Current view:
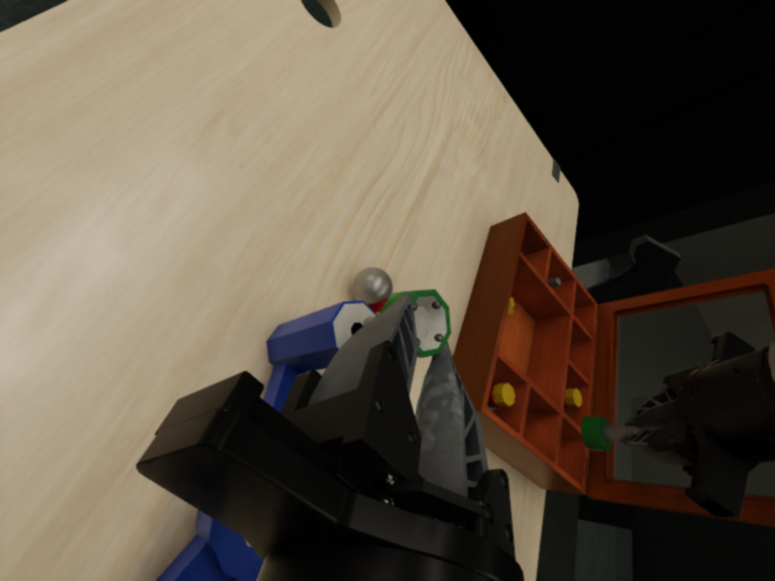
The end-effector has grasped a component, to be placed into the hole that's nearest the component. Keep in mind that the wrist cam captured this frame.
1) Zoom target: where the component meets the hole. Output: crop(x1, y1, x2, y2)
crop(300, 300, 410, 410)
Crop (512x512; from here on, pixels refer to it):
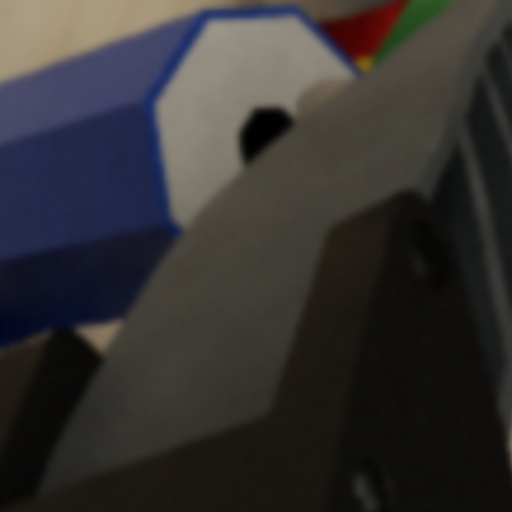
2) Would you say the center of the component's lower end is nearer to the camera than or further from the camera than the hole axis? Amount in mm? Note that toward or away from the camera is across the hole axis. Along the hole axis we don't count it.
Nearer, 6.0 mm
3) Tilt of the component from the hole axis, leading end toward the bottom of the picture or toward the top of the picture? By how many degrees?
Unclear from this view: somewhere between 28° up and 2° down. I'd look again from closer, or from another side.
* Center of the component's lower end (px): [312, 111]
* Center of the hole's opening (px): [274, 148]
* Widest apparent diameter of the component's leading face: 56 px
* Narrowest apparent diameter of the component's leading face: 44 px
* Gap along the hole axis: 16.6 mm
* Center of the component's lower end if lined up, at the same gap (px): [358, 127]
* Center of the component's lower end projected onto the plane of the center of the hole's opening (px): [230, 133]
